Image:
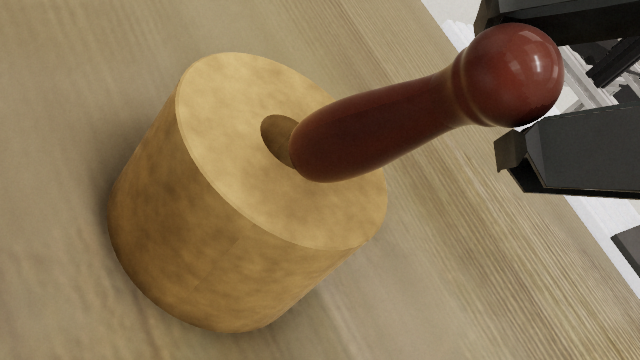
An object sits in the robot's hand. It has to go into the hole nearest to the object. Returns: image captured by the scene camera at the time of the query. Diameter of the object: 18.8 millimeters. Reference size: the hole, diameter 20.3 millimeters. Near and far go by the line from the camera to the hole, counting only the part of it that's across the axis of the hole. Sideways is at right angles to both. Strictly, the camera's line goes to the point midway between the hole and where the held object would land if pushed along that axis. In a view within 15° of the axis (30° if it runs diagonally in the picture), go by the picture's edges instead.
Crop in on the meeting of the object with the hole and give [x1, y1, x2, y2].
[200, 0, 560, 360]
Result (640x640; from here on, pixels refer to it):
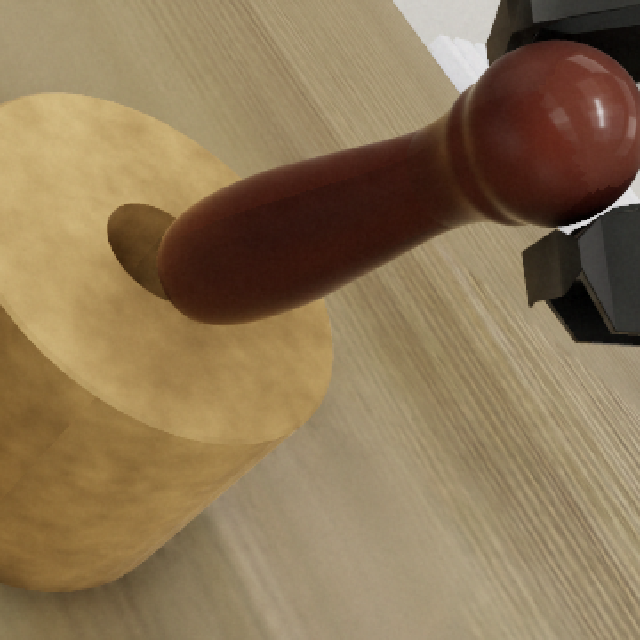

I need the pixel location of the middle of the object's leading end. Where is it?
(203, 269)

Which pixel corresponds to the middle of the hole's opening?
(162, 253)

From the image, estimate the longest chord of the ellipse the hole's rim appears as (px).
129 px

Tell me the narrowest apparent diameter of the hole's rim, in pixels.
75 px

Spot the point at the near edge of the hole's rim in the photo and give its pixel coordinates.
(136, 281)

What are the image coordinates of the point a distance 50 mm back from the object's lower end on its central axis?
(452, 172)

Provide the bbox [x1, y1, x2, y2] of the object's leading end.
[153, 213, 250, 326]

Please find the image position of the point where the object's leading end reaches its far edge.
(238, 238)

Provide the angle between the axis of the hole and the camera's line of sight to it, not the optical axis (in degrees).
54°

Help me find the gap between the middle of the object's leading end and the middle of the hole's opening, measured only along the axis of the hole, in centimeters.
1.0 cm

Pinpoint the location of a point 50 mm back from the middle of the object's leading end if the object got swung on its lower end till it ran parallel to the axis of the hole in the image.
(437, 14)

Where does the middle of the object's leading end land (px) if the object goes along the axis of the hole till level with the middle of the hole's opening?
(166, 309)

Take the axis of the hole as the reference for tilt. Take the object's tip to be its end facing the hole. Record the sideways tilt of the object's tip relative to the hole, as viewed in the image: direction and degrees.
Left, 14°

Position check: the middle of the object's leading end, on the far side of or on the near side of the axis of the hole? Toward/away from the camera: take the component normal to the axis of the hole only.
Near side

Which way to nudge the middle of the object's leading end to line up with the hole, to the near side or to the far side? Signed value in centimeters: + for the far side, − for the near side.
1.0

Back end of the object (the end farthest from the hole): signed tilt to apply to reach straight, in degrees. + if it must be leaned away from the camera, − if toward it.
23°

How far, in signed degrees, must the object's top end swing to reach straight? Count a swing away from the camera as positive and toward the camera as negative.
+23°
